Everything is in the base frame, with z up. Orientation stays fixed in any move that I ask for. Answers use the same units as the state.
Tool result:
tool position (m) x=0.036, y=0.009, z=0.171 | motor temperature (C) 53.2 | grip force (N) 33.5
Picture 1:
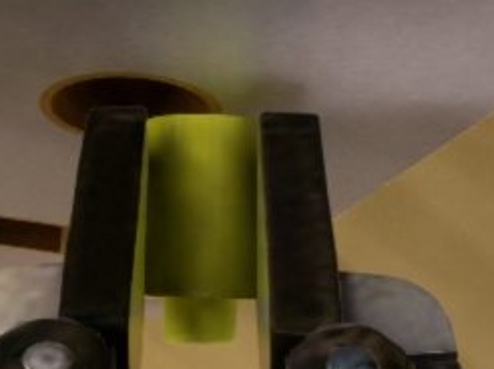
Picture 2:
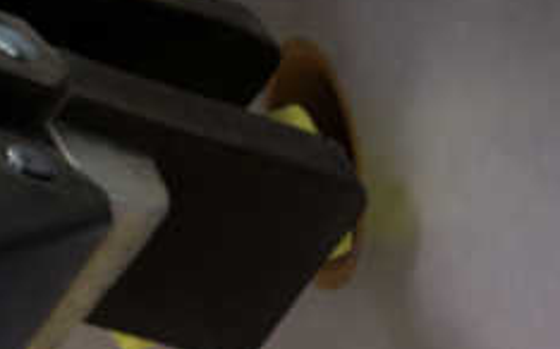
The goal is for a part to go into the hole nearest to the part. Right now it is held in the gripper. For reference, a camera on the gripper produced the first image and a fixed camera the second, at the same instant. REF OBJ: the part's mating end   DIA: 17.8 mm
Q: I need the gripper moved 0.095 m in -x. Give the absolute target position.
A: x=-0.059, y=0.009, z=0.171
